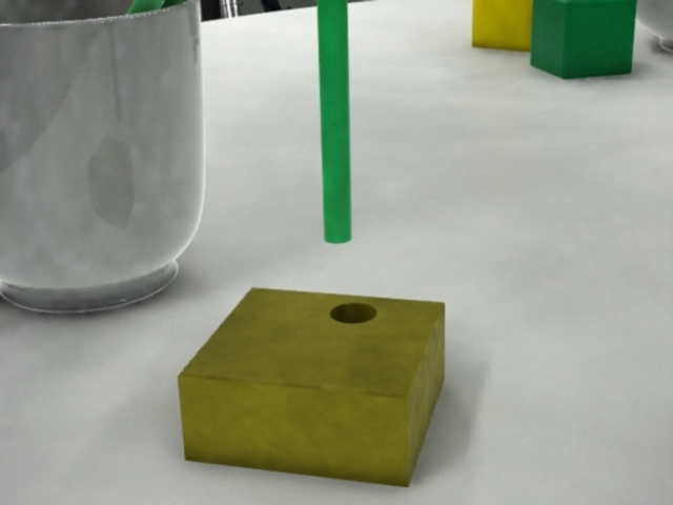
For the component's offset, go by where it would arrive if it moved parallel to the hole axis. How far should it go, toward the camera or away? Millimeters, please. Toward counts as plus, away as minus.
+3 mm
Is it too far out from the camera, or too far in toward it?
Too far out from the camera, 3 mm.
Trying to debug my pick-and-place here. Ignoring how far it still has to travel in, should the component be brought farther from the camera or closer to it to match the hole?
Closer
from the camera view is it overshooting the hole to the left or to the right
to the left
